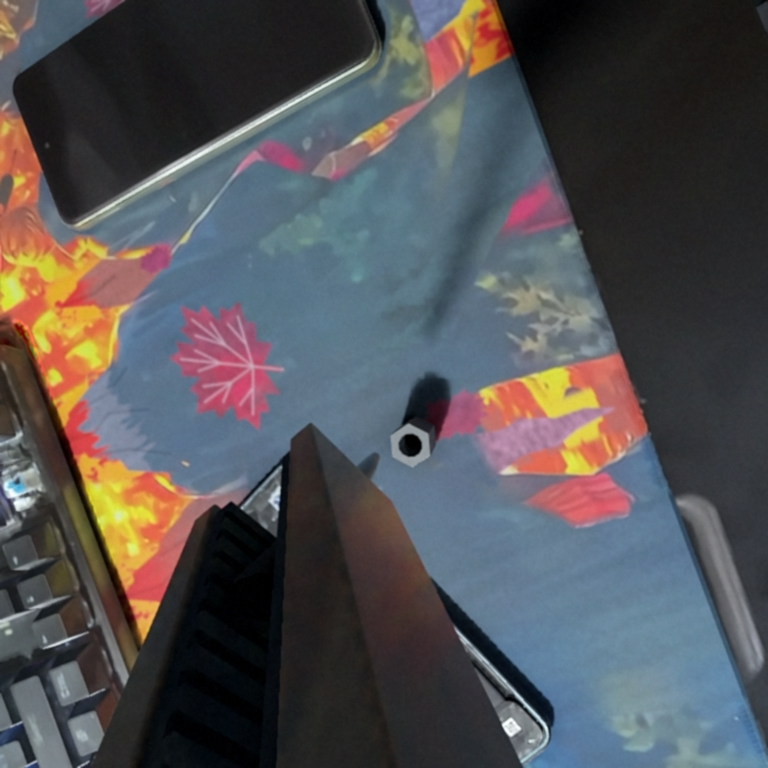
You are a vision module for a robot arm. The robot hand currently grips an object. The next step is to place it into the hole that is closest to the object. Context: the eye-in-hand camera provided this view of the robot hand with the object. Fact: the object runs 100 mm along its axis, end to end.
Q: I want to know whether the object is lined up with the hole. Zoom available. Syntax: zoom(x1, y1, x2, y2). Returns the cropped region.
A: zoom(330, 380, 460, 510)
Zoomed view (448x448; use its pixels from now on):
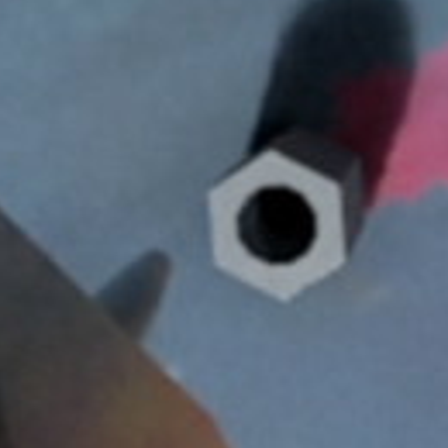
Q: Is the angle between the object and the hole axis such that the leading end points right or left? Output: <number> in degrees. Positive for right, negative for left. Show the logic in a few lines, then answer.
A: Leading end at [154, 267]
20 mm back along its center line: [127, 304]
If it were straight, that would be at [100, 318]
The difference has a component of 26.2 px right
At about 11.48 px/mm, that's 26.2 / 11.48 = 2.3 mm
Its rear end leans asin(2.3 / 20) = 7° that way, so its leading end points left
Final answer: -7
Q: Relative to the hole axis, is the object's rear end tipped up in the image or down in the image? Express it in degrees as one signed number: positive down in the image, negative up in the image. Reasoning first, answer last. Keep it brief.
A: Leading end at [154, 267]
20 mm back along its center line: [127, 304]
If it were straight, that would be at [100, 318]
The difference has a component of 14.5 px up in the image
At about 11.68 px/mm, that's 14.5 / 11.68 = 1.2 mm
Its rear end leans asin(1.2 / 20) = 3° that way, so its leading end points down in the image
Final answer: -3
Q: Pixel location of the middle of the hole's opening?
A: [276, 225]
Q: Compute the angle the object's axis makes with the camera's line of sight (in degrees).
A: 11°
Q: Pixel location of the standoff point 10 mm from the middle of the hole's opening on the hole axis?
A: [262, 243]
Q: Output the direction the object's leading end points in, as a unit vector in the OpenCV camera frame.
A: [0.09, 0.01, 1.00]
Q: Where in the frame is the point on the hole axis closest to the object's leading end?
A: [239, 271]
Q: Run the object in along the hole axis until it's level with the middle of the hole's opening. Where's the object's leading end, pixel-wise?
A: [202, 222]
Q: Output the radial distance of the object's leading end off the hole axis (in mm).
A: 8.4 mm
